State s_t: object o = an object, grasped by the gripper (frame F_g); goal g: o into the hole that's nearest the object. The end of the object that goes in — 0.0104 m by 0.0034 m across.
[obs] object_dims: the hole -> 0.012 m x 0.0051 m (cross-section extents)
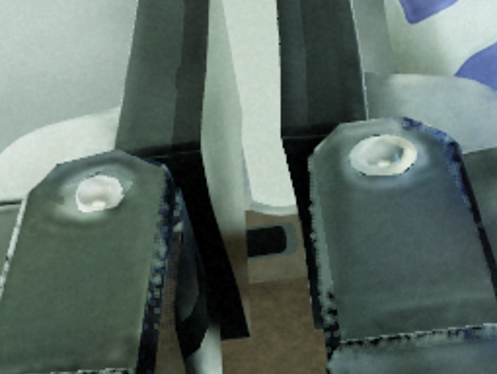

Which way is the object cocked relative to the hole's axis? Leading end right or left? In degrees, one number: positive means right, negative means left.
-1
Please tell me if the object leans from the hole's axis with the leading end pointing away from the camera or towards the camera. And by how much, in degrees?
0°
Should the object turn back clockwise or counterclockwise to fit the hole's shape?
counterclockwise
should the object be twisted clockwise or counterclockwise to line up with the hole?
counterclockwise
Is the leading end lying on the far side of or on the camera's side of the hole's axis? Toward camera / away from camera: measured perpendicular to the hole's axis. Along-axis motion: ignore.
Camera's side
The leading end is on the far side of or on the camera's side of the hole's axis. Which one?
Camera's side
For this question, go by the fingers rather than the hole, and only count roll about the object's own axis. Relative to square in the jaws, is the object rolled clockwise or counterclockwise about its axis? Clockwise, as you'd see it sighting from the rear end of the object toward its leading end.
Clockwise
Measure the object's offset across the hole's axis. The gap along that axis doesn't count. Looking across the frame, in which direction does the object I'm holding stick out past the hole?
To the right.
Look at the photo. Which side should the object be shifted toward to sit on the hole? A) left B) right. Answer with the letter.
A
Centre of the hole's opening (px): [238, 245]
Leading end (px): [282, 211]
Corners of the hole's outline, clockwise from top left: [190, 238], [285, 224], [287, 251], [190, 265]
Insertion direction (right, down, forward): [0.15, 0.82, 0.55]
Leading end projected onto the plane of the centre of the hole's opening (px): [290, 259]
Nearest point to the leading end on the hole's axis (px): [228, 197]
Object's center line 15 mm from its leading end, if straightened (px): [263, 107]
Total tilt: 1°
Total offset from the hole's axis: 7.4 mm
